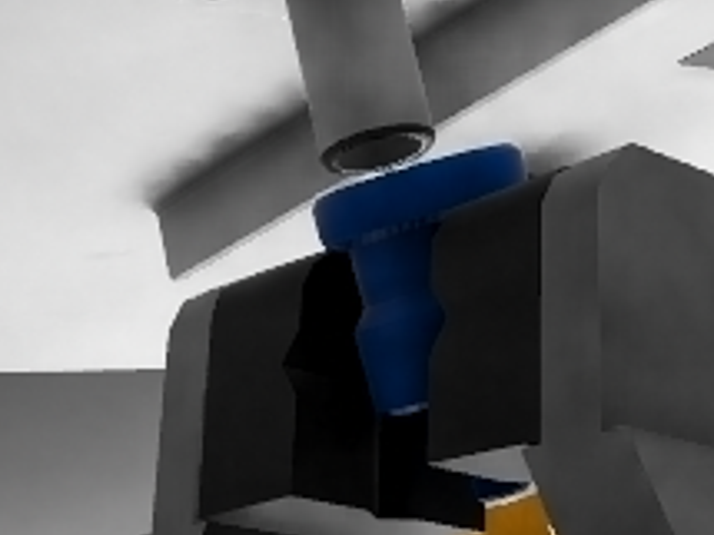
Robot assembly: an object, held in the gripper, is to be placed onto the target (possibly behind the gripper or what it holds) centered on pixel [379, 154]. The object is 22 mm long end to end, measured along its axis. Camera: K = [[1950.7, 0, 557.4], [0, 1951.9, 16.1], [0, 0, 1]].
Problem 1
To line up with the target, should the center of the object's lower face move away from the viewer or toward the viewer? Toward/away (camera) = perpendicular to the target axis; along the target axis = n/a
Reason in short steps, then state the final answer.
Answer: Leading end at (414, 172), target at (379, 154)
Gap along the axis ≈ 4.0 mm
Pushed straight on, it lands at (401, 117)
Its miss has a component of 30.7 px toward the viewer
Scale that way ≈ 4.69 px/mm
Offset = 30.7 / 4.69 = 6.5 mm
=> away
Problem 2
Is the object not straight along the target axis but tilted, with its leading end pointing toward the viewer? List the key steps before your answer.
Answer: If it were straight, the object would be seen about 72° from end-on
It's seen about 86° from end-on
Its tail end leans 86 - 72 = 14° away from the viewer, so its leading end points toward the viewer
=> yes
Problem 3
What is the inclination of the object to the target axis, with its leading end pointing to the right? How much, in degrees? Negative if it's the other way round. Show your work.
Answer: Leading end at (414, 172)
20 mm back along its center line: (496, 463)
If it were straight, that would be at (484, 463)
The difference has a component of 12.3 px to the right
At about 15.46 px/mm, that's 12.3 / 15.46 = 0.8 mm
Its tail end leans asin(0.8 / 20) = 2° that way, so its leading end points to the left
=> -2
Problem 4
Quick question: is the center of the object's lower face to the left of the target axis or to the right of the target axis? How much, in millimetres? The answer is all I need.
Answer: right, 2.0 mm
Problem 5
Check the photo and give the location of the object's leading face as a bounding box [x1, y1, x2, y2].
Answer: [309, 141, 518, 203]
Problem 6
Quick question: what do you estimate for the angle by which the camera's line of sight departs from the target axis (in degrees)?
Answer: 71°
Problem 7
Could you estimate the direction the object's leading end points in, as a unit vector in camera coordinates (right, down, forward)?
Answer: [-0.28, -0.95, 0.13]
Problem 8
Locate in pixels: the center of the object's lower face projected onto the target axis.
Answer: (392, 207)
